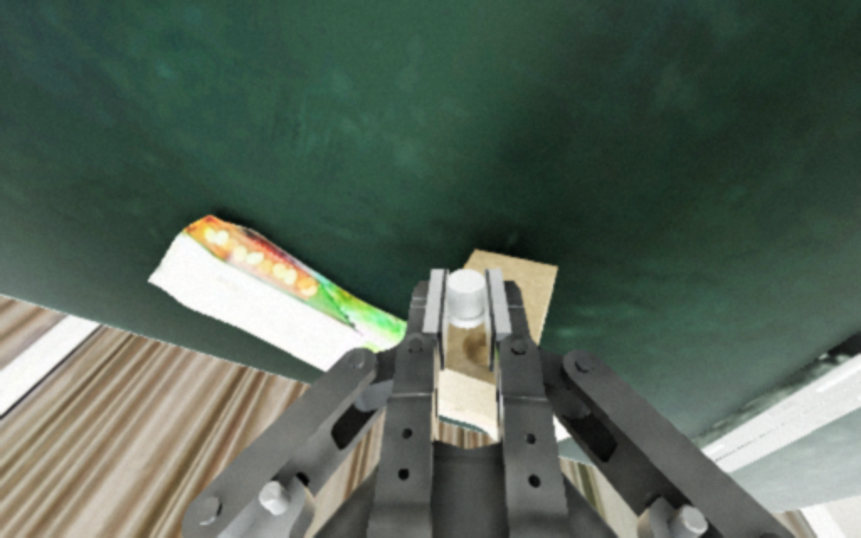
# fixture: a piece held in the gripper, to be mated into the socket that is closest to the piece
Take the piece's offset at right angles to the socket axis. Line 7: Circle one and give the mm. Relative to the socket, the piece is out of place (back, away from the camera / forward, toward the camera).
Forward, toward the camera, 2.9 mm
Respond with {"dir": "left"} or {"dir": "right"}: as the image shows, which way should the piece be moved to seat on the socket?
{"dir": "right"}
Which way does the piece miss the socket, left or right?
left
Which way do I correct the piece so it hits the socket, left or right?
right
